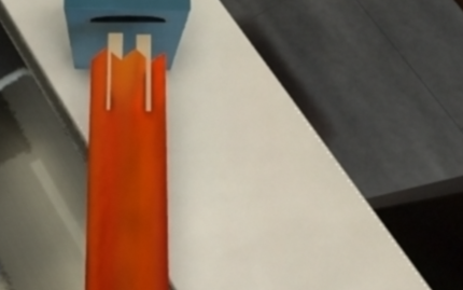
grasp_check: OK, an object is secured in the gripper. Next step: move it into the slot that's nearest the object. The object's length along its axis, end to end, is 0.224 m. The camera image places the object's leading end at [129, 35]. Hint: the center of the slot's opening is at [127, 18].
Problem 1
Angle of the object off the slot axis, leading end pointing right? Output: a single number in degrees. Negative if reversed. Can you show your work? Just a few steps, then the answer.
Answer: Leading end at [129, 35]
50 mm back along its center line: [128, 177]
If it were straight, that would be at [129, 177]
The difference has a component of 1.5 px left
At about 3.09 px/mm, that's 1.5 / 3.09 = 0.5 mm
Its rear end leans asin(0.5 / 50) = 1° that way, so its leading end points right
Final answer: 1

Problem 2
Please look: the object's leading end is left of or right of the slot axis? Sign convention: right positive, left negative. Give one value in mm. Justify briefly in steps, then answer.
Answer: Leading end at [129, 35], slot at [127, 18]
Gap along the axis ≈ 5.5 mm
Pushed straight in, it lands at [129, 20]
Its miss has a component of 1.7 px right
Scale that way ≈ 2.84 px/mm
Offset = 1.7 / 2.84 = 0.6 mm
Final answer: 0.6
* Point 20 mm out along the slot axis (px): [127, 72]
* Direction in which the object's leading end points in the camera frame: [0.01, -0.96, 0.27]
